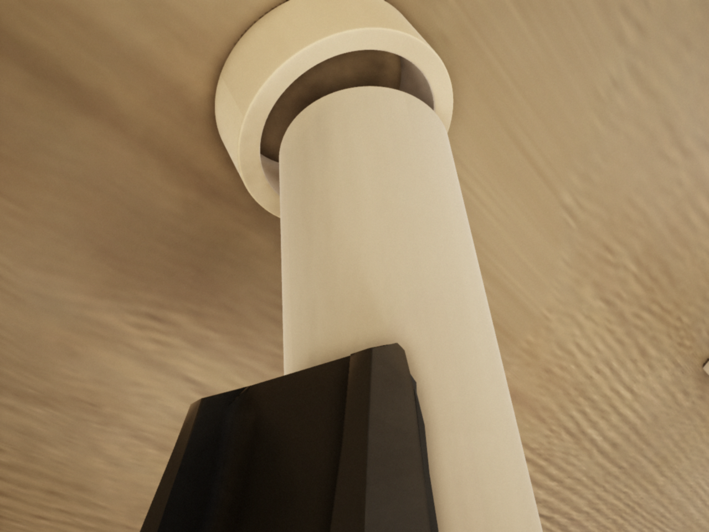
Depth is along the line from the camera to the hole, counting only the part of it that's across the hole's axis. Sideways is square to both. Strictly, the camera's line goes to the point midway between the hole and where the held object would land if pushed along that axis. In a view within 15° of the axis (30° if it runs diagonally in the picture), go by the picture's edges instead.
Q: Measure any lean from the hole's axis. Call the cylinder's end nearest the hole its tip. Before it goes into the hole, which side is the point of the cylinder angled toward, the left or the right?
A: It's angled toward the right.

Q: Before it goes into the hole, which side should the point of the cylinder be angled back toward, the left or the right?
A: It should be angled back toward the left.
